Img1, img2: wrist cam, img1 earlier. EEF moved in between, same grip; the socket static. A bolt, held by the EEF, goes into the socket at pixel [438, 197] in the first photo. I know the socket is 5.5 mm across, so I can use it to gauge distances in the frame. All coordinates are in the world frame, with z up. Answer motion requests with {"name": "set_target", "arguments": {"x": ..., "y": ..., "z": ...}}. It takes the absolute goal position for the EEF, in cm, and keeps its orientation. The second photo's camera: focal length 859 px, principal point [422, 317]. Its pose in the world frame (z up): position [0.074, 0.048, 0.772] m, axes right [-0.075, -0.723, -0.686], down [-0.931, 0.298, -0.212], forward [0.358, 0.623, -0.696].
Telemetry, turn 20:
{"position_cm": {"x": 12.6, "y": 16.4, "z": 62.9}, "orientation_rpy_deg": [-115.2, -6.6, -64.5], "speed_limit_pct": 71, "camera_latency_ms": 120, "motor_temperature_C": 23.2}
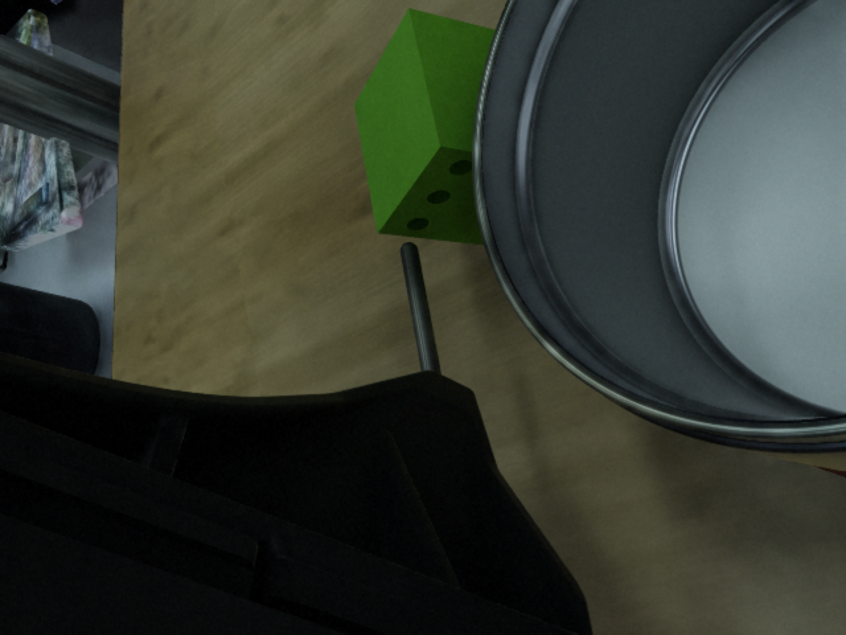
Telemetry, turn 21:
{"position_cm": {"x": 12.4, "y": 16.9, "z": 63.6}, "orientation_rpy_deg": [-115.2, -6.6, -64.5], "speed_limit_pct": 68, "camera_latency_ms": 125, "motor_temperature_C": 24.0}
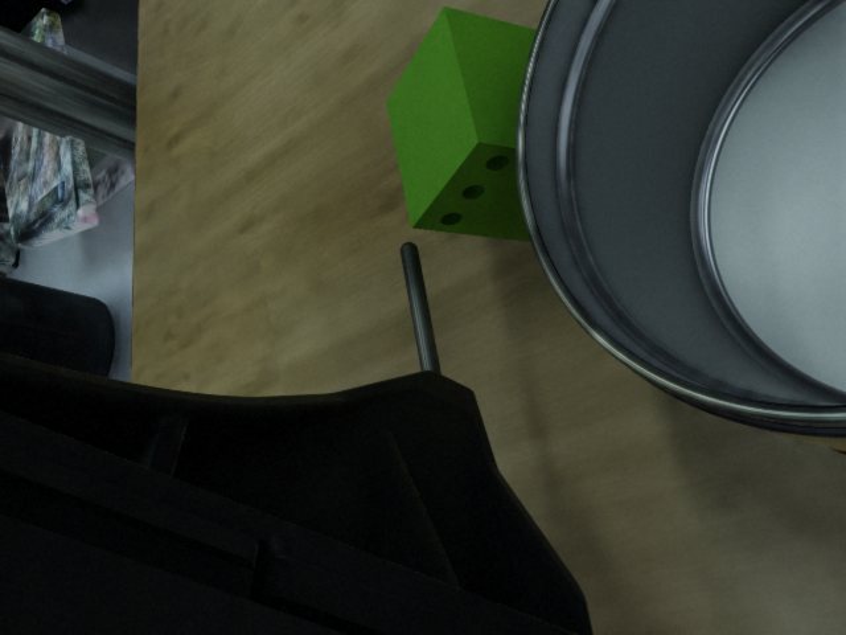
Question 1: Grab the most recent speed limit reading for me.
68%

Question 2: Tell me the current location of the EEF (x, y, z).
{"x": 12.4, "y": 16.9, "z": 63.6}
